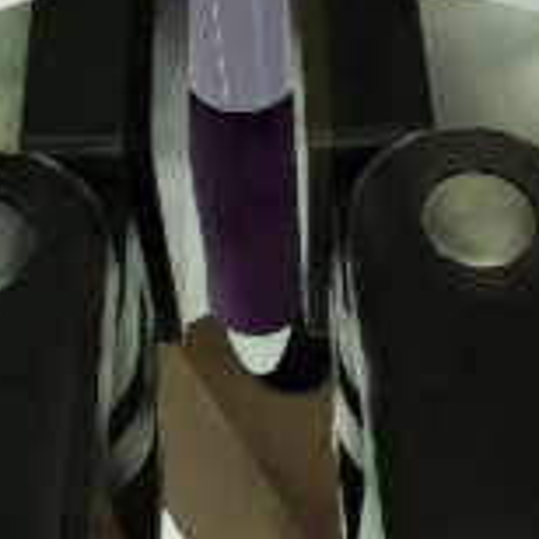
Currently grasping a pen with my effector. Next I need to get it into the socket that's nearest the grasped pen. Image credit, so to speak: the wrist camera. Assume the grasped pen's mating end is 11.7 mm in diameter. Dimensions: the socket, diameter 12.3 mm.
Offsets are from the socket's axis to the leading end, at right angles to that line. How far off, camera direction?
4.3 mm too close to the camera.
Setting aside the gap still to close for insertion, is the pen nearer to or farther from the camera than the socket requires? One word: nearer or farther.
nearer
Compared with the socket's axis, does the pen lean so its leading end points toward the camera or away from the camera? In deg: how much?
away, 3°
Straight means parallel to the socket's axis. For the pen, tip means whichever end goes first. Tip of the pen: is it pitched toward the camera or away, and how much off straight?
Away, 3°
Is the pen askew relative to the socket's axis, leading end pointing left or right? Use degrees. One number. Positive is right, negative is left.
9
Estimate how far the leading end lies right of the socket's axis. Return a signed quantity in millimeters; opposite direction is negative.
-3.3
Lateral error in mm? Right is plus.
-3.3 mm
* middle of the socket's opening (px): [290, 350]
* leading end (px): [261, 360]
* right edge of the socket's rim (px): [336, 362]
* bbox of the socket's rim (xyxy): [244, 310, 336, 392]
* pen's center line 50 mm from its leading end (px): [243, 94]
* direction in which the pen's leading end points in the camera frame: [0.04, 0.62, 0.79]
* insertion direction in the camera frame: [-0.12, 0.63, 0.77]
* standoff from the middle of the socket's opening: 2.8 mm
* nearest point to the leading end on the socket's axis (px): [293, 339]
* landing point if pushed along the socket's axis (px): [258, 370]
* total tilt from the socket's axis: 9°
